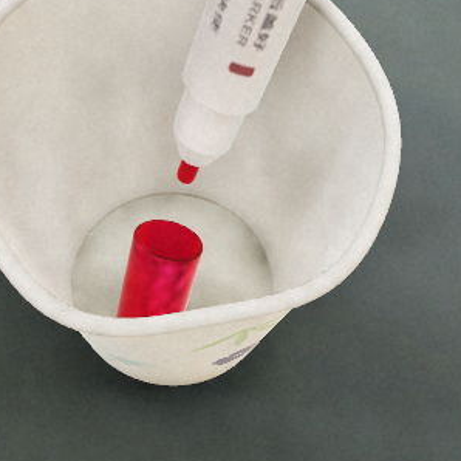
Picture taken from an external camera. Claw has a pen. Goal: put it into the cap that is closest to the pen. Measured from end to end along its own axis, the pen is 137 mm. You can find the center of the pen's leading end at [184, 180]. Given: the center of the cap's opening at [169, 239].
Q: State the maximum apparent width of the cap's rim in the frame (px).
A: 62 px

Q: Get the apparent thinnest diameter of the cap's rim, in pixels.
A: 34 px

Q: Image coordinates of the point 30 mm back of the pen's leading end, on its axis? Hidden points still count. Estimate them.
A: [232, 60]

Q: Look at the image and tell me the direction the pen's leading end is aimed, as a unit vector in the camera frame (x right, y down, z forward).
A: [-0.36, 0.53, 0.77]

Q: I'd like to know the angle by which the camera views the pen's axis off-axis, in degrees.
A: 47.8 deg

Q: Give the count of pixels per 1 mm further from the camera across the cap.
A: 2.5

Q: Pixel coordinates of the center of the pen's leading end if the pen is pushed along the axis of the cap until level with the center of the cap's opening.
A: [168, 239]

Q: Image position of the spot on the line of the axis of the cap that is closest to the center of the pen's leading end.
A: [184, 180]

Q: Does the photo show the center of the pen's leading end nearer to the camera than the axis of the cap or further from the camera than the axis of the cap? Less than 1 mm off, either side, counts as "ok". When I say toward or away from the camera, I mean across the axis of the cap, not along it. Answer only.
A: ok

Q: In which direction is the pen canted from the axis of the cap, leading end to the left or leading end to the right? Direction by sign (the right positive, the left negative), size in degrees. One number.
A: -5.6

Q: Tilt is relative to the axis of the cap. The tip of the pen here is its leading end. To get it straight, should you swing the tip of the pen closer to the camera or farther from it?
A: closer

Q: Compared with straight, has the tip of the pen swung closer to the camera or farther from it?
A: farther
